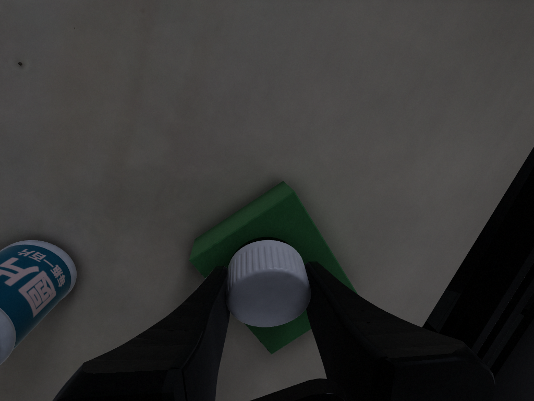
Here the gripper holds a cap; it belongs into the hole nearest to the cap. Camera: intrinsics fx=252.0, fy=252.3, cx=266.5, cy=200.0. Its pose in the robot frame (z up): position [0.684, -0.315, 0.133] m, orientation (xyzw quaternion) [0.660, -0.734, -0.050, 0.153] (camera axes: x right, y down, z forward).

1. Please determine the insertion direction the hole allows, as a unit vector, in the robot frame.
[0.00, 0.00, -1.00]
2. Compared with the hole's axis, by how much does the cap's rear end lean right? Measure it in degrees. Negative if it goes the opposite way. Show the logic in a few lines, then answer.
Leading end at (266, 269)
10 mm back along its center line: (267, 286)
If it were straight, that would be at (269, 281)
The difference has a component of 2.9 px left
At about 2.29 px/mm, that's 2.9 / 2.29 = 1.3 mm
Its rear end leans asin(1.3 / 10) = 7° that way, so its leading end points right
=> -7
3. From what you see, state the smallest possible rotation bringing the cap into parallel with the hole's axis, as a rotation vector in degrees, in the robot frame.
[5, 12, 0]
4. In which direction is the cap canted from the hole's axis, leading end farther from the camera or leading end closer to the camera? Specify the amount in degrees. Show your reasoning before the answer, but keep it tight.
If it were straight, the cap would be seen about 33° from end-on
It's seen about 44° from end-on
Its rear end leans 44 - 33 = 11° farther from the camera, so its leading end points closer to the camera
=> 11° closer
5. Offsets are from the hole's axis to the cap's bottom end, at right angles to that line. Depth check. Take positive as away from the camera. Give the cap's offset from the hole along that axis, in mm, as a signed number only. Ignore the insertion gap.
-6.4
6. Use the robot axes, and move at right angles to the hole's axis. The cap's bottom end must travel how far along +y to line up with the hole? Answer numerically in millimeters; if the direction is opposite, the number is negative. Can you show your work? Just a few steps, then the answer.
Move right ≈ -0.8 mm, along [0.16, -0.99, 0.00]
Move farther from the camera ≈ 6.4 mm, along [-0.99, -0.16, 0.00]
y: -0.8 × -0.99 + 6.4 × -0.16 = -0.2 mm
=> -0.2
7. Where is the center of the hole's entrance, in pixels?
(264, 270)
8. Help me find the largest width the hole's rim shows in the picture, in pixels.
73
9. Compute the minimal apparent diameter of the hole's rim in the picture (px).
63
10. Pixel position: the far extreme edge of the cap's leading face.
(273, 294)
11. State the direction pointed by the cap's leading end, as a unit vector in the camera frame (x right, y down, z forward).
[-0.08, -0.48, 0.87]
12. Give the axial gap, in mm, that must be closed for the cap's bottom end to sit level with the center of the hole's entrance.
9.8 mm
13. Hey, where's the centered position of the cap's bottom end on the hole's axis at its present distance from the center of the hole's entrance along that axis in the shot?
(267, 281)
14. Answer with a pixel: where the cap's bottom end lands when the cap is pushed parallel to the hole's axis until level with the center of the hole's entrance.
(263, 259)
